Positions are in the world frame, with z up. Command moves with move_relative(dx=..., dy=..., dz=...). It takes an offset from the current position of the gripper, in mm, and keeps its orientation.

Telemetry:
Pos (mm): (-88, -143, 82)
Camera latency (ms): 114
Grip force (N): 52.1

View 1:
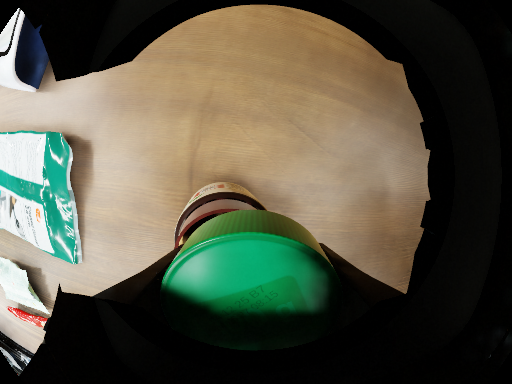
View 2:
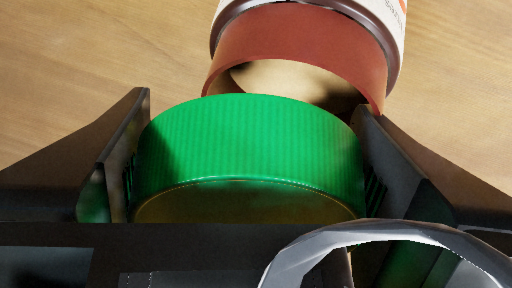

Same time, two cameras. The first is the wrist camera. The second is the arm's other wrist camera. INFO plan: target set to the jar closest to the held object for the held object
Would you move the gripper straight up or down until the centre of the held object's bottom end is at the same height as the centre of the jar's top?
move_relative(dx=0, dy=0, dz=-19)
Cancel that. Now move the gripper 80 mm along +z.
move_relative(dx=0, dy=0, dz=80)
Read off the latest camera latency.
114 ms
